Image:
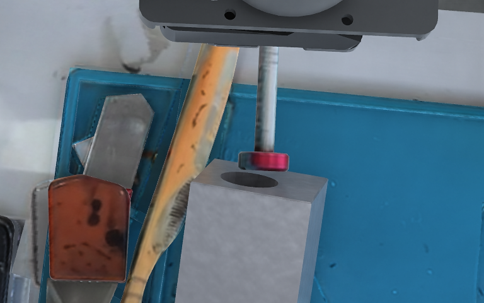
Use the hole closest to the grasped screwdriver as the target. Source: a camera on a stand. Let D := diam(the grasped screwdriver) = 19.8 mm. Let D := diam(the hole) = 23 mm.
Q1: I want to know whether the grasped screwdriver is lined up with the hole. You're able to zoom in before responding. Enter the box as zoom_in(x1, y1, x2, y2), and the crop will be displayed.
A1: zoom_in(140, 0, 390, 250)
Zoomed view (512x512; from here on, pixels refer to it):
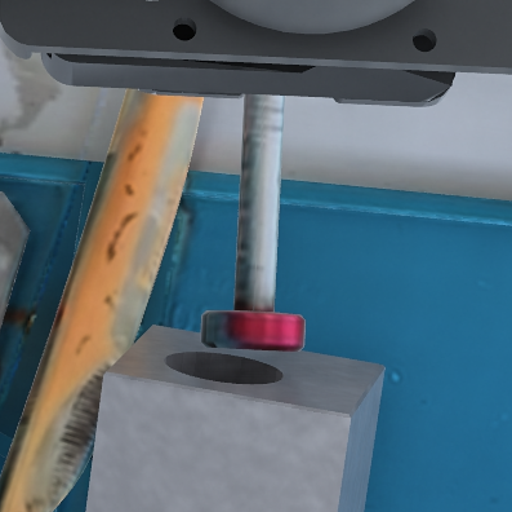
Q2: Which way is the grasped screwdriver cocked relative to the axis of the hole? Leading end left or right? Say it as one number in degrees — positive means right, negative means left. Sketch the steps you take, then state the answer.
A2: Leading end at [251, 349]
30 mm back along its center line: [259, 192]
If it were straight, that would be at [273, 196]
The difference has a component of 14.0 px left
At about 5.25 px/mm, that's 14.0 / 5.25 = 2.7 mm
Its tail end leans asin(2.7 / 30) = 5° that way, so its leading end points right
Final answer: 5
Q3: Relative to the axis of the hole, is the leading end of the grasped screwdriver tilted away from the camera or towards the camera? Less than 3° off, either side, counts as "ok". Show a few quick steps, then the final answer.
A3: If it were straight, the grasped screwdriver would be seen about 77° from end-on
It's seen about 90° from end-on
Its tail end leans 90 - 77 = 13° away from the camera, so its leading end points towards the camera
Final answer: Towards
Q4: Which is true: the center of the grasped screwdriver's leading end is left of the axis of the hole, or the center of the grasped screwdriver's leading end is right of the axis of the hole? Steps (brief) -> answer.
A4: Leading end at [251, 349], hole at [223, 367]
Gap along the axis ≈ 3.9 mm
Pushed straight in, it lands at [249, 369]
Its miss has a component of 25.3 px right
Scale that way ≈ 5.23 px/mm
Offset = 25.3 / 5.23 = 4.8 mm
Final answer: Right
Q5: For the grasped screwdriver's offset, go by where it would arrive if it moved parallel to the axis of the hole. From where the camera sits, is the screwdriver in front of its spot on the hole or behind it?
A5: behind
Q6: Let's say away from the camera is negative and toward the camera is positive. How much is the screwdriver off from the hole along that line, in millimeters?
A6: -2.0 mm
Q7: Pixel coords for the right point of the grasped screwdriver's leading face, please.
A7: [304, 352]
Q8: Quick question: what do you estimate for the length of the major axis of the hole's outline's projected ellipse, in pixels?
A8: 121 px
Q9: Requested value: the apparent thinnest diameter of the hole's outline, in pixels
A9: 28 px
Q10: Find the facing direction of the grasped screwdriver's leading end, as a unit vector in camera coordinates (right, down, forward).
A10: [-0.05, 1.00, 0.00]
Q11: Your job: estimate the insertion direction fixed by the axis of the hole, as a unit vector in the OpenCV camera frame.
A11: [-0.13, 0.97, 0.22]
